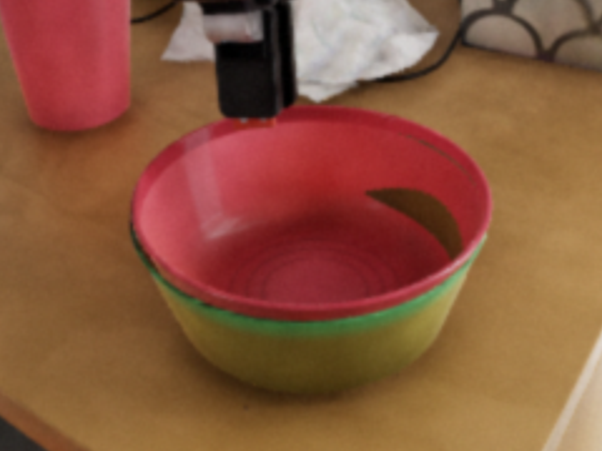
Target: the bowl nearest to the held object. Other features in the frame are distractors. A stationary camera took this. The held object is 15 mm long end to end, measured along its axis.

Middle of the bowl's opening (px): (311, 190)
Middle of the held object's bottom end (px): (254, 124)
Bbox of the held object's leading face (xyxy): [233, 118, 276, 131]
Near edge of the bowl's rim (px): (324, 305)
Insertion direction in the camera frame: [-0.01, 0.91, 0.41]
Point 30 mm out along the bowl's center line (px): (308, 111)
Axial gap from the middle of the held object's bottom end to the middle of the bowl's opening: 0.011 m
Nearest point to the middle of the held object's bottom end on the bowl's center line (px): (310, 162)
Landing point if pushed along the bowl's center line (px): (256, 151)
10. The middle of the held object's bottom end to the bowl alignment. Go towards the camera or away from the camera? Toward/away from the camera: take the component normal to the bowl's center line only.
Towards
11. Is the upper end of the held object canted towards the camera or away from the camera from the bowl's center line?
Away
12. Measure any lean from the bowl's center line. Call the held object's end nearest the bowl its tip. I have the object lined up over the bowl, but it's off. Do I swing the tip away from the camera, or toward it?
Away from the camera.
